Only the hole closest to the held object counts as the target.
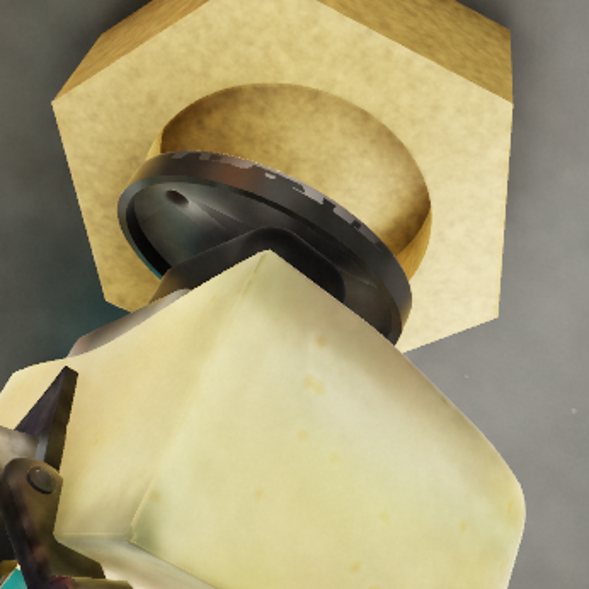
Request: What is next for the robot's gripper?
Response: Swing the held object's rear end 10° to the right and 24° toward the viewer, pivoting on its leading end. Shift the held object 1.0 mm to the right and 2.9 mm away from the viewer. Then slide it straight in.
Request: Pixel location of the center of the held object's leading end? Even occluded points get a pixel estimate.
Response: [268, 252]
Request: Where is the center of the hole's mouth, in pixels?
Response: [283, 216]
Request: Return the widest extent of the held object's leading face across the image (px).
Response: 308
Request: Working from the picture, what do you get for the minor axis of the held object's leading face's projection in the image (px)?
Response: 138
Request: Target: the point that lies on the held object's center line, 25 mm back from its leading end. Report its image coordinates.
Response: [220, 345]
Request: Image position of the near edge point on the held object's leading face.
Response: [278, 169]
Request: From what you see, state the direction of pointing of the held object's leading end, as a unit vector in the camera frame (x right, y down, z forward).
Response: [0.40, -0.81, 0.43]
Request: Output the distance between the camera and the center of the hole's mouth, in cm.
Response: 22.9 cm
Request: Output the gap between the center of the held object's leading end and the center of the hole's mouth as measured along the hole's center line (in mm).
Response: 18.7
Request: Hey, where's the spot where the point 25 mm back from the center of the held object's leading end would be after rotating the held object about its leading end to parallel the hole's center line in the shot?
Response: [247, 326]
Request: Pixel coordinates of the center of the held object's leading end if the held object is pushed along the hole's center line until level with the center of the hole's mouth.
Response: [282, 205]
